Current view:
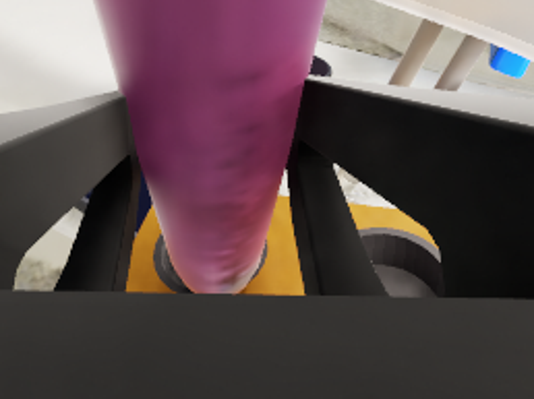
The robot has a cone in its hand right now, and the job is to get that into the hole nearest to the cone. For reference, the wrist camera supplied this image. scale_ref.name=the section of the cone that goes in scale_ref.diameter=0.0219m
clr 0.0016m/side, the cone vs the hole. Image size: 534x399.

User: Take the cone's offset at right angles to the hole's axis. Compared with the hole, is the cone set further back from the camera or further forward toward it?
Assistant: Further forward
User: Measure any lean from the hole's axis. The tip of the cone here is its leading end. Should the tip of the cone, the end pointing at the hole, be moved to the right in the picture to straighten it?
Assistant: Yes
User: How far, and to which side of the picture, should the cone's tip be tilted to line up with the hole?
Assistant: 7° to the right
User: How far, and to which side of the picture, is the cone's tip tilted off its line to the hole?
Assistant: 7° to the left
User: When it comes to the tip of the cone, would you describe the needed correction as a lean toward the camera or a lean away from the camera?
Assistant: Toward
